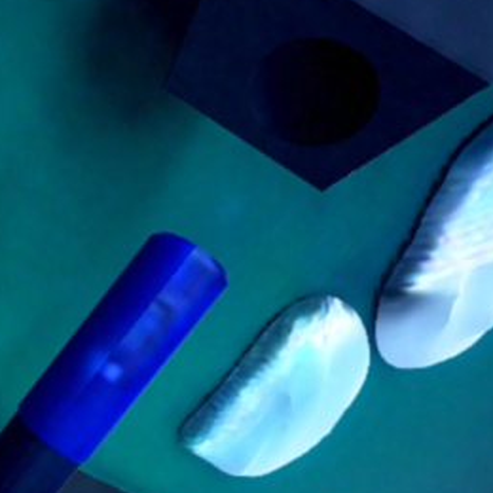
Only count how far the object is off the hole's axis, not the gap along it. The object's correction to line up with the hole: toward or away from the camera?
Toward
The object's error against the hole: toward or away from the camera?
Away
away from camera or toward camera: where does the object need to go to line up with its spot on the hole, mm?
toward camera, 4.5 mm
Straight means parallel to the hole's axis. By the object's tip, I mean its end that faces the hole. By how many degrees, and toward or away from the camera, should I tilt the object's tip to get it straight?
10 degrees, away from the camera.
